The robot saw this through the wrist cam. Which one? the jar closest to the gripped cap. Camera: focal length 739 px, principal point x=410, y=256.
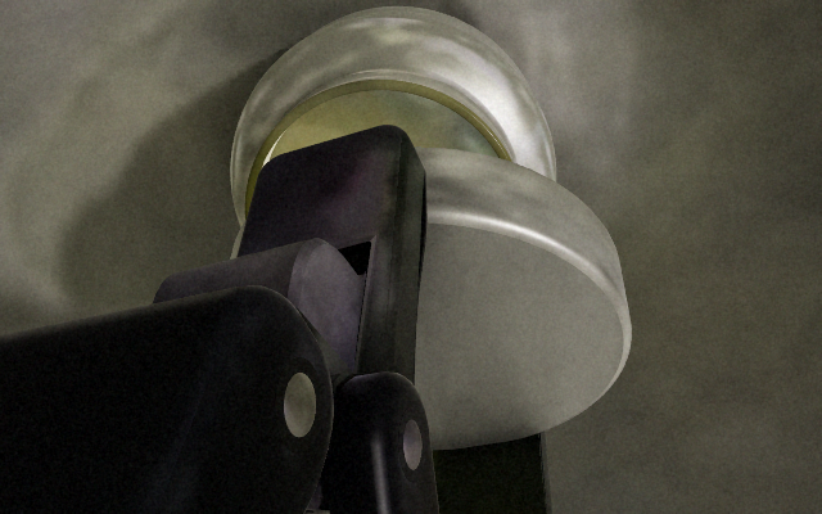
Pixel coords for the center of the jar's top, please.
x=383, y=223
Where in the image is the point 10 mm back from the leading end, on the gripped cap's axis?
x=422, y=342
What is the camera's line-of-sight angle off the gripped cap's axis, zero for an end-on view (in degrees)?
52
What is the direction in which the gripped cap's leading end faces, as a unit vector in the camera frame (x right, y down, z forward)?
[0.04, -0.75, 0.66]
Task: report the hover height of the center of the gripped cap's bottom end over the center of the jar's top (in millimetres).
34.2
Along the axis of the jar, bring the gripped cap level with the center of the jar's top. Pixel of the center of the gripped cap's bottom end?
x=428, y=225
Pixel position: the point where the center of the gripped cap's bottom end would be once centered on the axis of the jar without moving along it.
x=366, y=290
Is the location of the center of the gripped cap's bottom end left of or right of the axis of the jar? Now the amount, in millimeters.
9.6 mm right
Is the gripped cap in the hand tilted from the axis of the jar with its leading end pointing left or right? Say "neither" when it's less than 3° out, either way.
Left
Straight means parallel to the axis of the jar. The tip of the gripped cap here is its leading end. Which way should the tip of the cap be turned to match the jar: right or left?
Right
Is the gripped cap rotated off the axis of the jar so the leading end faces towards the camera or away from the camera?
Towards
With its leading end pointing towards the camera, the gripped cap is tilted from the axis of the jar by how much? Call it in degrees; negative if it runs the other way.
27
